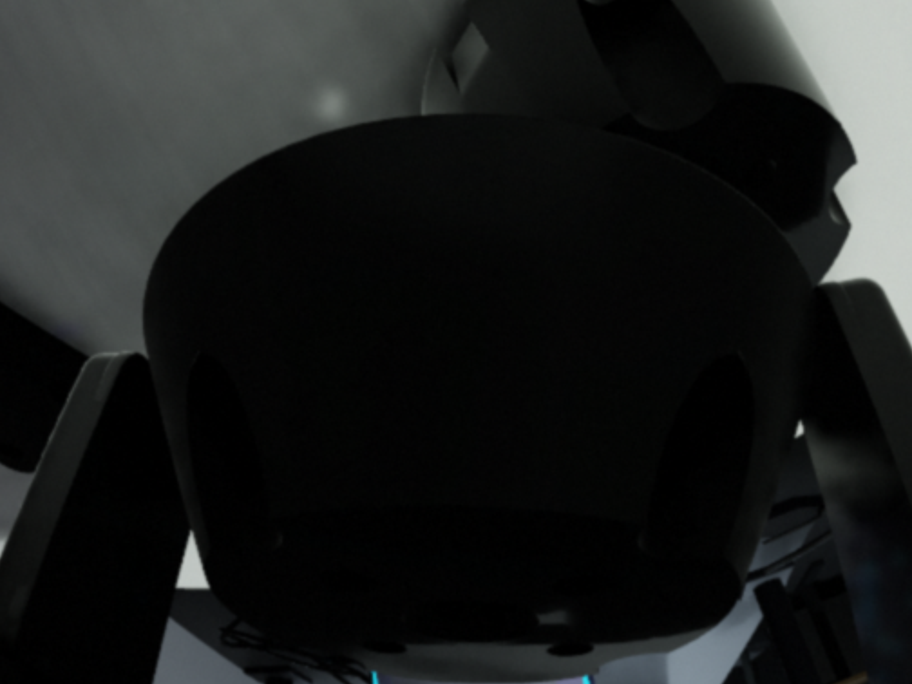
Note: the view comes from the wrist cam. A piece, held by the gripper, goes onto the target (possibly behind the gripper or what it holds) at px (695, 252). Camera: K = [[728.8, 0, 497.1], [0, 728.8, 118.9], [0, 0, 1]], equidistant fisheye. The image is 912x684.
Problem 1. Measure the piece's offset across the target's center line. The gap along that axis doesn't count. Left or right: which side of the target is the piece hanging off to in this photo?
left

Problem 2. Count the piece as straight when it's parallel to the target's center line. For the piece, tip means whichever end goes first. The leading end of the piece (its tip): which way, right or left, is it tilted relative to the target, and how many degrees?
Right, 9°

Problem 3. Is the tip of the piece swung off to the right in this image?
Yes.

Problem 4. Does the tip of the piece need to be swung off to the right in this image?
No.
